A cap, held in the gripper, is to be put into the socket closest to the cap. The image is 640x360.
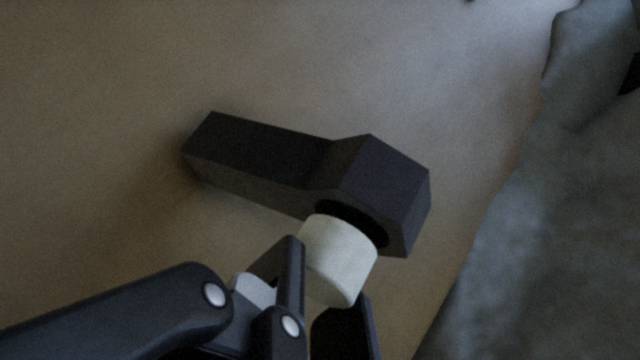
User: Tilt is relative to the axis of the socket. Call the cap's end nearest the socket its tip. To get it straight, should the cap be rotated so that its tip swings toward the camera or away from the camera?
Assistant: Toward the camera

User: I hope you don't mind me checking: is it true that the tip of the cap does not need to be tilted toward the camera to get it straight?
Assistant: No

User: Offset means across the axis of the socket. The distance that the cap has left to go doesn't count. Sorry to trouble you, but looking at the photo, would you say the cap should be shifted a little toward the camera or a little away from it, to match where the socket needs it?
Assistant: away

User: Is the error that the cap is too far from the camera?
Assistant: No

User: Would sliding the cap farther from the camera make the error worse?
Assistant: No
